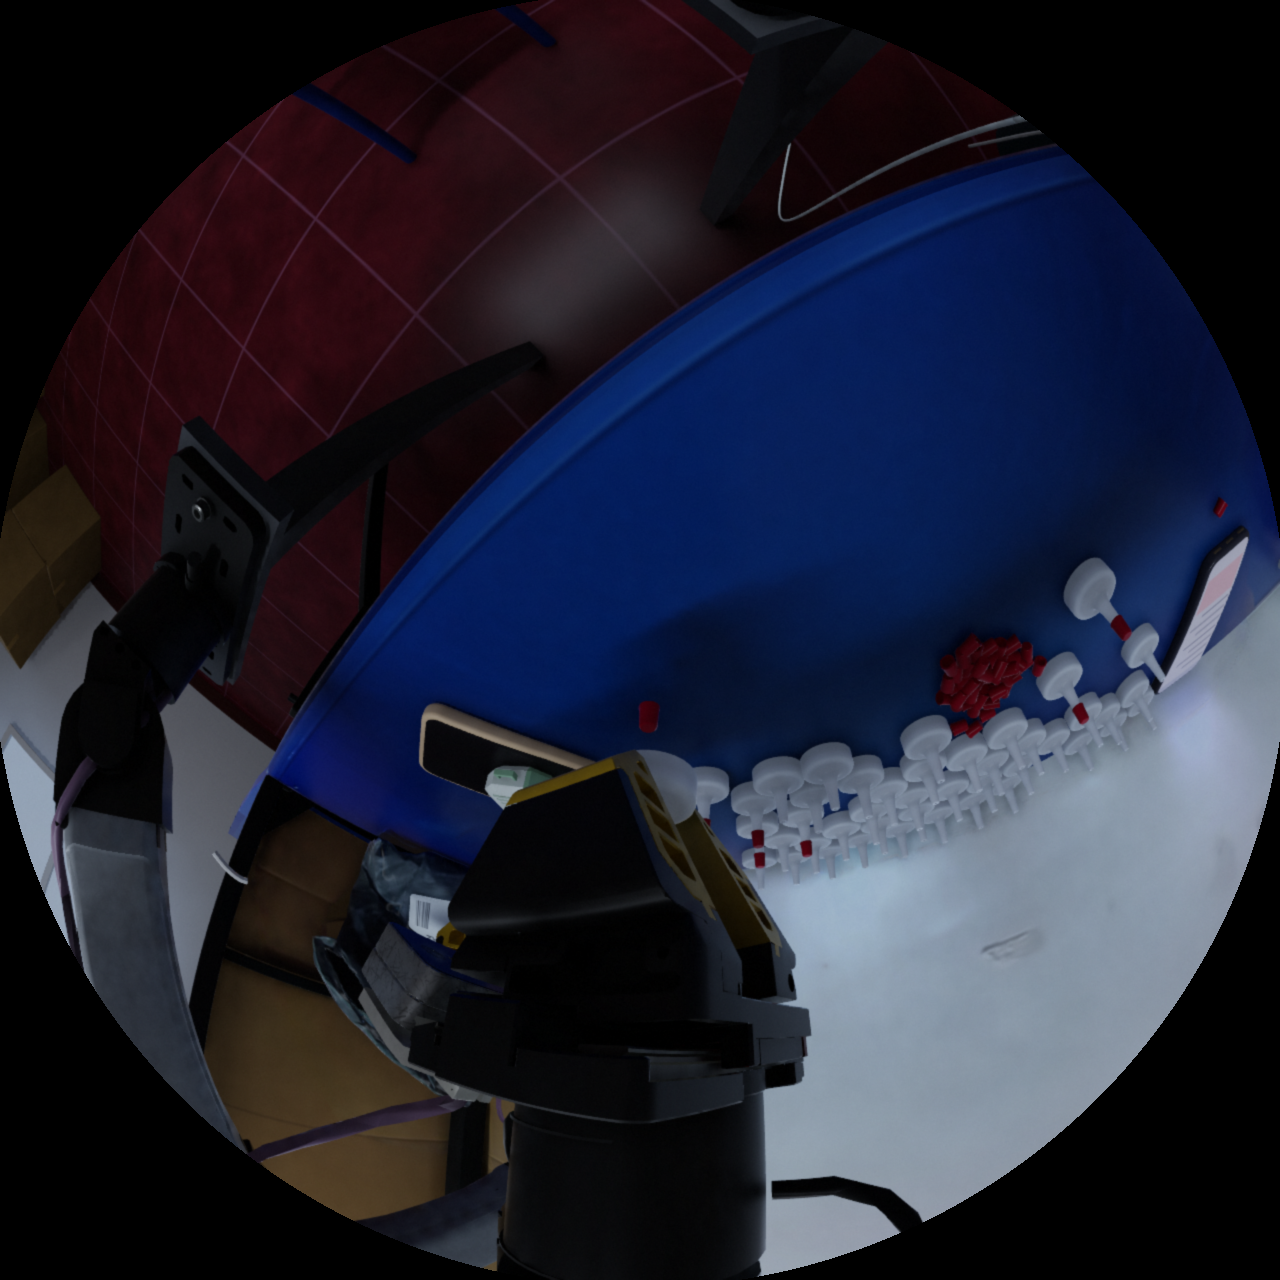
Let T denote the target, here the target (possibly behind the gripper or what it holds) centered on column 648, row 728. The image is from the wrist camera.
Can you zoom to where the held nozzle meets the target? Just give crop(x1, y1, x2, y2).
crop(570, 680, 740, 850)
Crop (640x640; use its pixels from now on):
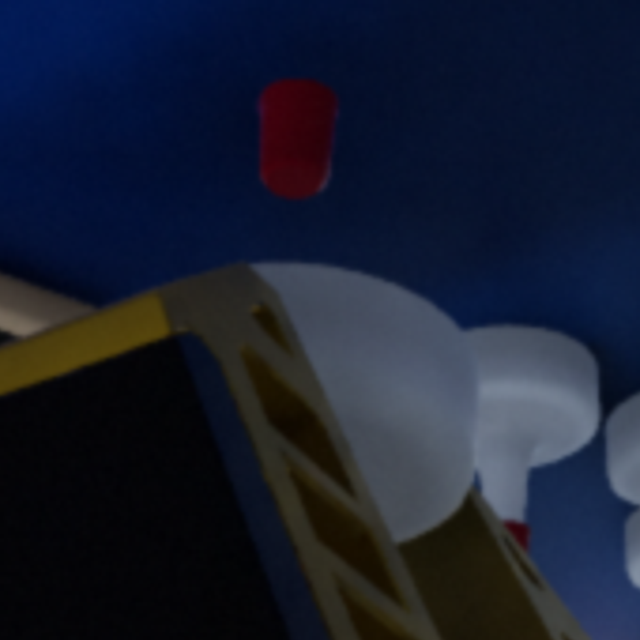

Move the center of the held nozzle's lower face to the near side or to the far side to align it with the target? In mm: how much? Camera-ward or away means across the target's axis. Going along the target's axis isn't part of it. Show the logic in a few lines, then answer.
Leading end at (302, 369), target at (293, 182)
Gap along the axis ≈ 25.1 mm
Pushed straight on, it lands at (315, 149)
Its miss has a component of 34.4 px to the near side
Scale that way ≈ 5.79 px/mm
Offset = 34.4 / 5.79 = 5.9 mm
Answer: 5.9 mm to the far side

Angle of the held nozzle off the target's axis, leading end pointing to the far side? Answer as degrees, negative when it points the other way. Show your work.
Leading end at (302, 369)
10 mm back along its center line: (291, 462)
If it were straight, that would be at (296, 468)
The difference has a component of 4.5 px to the near side
At about 4.89 px/mm, that's 4.5 / 4.89 = 0.9 mm
Its back end leans asin(0.9 / 10) = 5° that way, so its leading end points to the far side
Answer: +5

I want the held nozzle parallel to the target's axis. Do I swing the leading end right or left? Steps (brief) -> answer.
Leading end at (302, 369)
10 mm back along its center line: (291, 462)
If it were straight, that would be at (296, 468)
The difference has a component of 5.6 px left
At about 11.51 px/mm, that's 5.6 / 11.51 = 0.5 mm
Its back end leans asin(0.5 / 10) = 3° that way, so its leading end points right
Answer: Left
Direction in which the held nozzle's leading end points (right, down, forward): [0.11, -0.61, 0.78]
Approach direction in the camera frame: [0.06, -0.68, 0.73]
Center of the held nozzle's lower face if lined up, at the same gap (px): (279, 399)
